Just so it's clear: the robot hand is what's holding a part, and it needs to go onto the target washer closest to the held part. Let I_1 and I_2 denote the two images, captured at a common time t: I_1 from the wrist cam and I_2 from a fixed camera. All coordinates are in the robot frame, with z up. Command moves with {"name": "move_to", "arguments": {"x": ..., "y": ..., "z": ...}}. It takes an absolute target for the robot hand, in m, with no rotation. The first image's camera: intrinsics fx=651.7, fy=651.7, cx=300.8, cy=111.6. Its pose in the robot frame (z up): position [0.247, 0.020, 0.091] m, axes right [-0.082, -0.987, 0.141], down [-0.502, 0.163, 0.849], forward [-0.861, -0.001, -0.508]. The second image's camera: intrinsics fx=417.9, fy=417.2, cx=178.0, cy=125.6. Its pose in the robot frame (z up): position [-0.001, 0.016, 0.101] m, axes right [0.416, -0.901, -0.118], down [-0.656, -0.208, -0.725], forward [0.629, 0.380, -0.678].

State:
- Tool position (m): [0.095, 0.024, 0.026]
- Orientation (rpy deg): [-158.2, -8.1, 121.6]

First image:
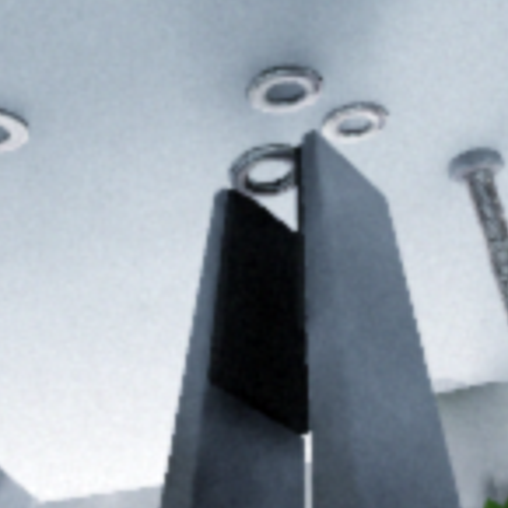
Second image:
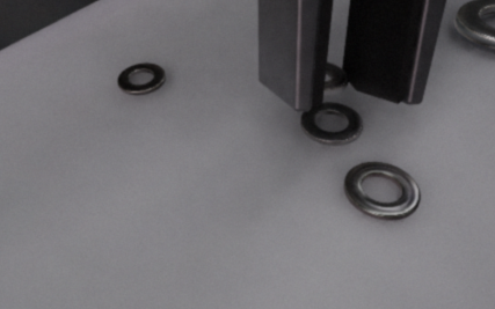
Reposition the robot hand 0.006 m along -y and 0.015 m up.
{"name": "move_to", "arguments": {"x": 0.095, "y": 0.018, "z": 0.041}}
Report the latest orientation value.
[-158.2, -8.1, 121.6]
